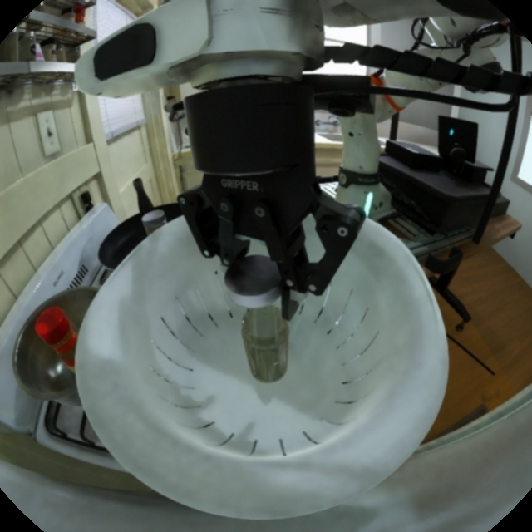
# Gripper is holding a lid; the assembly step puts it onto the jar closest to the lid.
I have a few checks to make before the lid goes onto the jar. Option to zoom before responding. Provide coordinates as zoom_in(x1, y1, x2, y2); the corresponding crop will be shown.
zoom_in(200, 260, 330, 390)
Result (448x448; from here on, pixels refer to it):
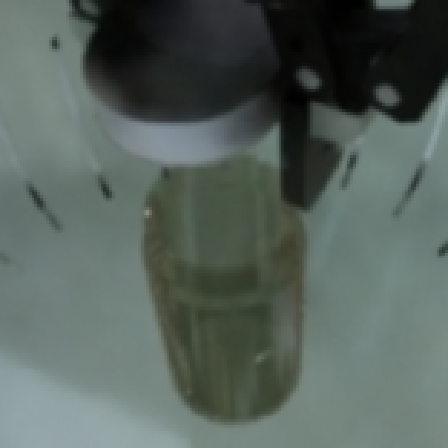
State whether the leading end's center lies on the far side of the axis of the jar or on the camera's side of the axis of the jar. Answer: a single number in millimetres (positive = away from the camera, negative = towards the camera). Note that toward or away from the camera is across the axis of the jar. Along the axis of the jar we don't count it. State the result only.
+8.1
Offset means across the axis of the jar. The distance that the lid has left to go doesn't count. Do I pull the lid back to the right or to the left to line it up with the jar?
right
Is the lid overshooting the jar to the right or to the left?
left
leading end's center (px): (191, 89)
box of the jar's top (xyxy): [143, 150, 298, 273]
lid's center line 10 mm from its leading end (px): (185, 57)
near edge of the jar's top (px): (228, 273)
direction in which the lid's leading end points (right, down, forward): [0.10, 0.74, 0.67]
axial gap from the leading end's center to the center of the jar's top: 33.9 mm
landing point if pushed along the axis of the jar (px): (202, 184)
